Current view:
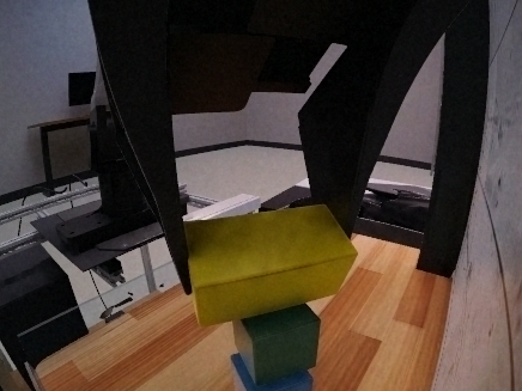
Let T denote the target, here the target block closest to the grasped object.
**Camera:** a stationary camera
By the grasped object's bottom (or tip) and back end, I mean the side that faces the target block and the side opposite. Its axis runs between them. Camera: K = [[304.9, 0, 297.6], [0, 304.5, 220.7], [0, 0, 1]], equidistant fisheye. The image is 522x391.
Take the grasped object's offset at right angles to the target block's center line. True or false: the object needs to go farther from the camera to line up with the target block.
False

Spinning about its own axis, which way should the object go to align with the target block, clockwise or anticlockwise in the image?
It should go anticlockwise.

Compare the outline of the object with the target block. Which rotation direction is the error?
Clockwise

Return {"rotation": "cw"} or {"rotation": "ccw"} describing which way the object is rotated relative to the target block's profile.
{"rotation": "cw"}

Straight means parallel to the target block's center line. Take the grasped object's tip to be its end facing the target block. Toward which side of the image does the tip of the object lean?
Left

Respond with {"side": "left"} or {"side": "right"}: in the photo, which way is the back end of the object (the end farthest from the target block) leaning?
{"side": "right"}

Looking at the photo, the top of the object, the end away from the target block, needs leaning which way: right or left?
left

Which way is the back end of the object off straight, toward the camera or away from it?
Toward the camera, by 22°.

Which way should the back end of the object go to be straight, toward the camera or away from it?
Away from the camera, by 22°.

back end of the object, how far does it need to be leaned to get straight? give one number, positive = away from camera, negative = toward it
+22°

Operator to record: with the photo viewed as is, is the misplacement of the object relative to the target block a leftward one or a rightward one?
Leftward
